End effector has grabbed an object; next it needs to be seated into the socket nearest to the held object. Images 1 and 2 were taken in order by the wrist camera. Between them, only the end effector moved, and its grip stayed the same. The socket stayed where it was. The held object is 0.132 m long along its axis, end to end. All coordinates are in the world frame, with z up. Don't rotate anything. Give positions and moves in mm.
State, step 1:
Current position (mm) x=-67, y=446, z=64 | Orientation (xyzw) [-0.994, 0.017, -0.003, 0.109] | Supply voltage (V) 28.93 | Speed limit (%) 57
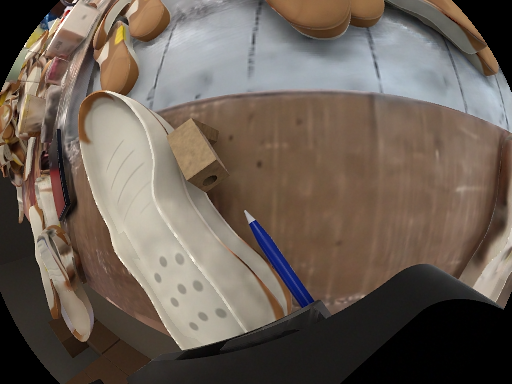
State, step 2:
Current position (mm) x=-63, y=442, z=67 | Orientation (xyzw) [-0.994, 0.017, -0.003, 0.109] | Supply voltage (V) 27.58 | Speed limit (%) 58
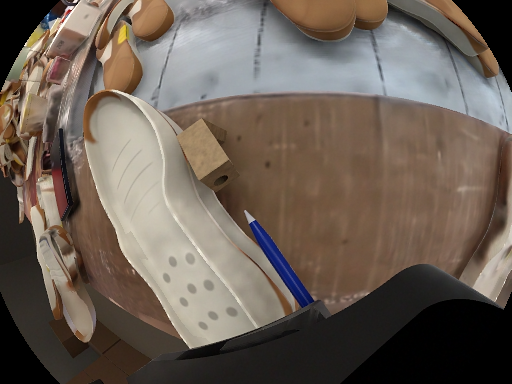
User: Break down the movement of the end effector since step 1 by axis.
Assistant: x=4, y=-4, z=3
